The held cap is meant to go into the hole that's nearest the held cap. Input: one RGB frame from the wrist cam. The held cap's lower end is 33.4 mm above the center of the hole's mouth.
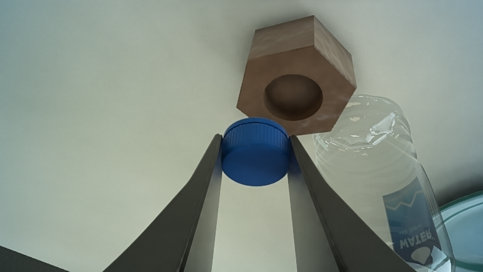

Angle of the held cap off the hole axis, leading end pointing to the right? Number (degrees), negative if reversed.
-6
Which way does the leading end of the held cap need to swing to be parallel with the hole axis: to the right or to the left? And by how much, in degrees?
right, 6°
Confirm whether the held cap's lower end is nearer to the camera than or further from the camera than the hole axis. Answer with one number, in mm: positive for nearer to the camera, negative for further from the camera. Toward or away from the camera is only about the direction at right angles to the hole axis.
0
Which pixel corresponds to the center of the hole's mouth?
[292, 99]
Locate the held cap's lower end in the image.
[255, 141]
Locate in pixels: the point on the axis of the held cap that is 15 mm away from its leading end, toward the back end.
[254, 167]
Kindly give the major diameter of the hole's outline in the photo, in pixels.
60 px
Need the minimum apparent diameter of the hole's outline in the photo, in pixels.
47 px
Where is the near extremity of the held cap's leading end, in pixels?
[257, 116]
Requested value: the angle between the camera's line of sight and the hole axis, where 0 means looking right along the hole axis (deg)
39°
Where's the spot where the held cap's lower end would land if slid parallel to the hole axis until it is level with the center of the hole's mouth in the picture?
[263, 96]
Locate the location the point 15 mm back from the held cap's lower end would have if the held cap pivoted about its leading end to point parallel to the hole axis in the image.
[251, 167]
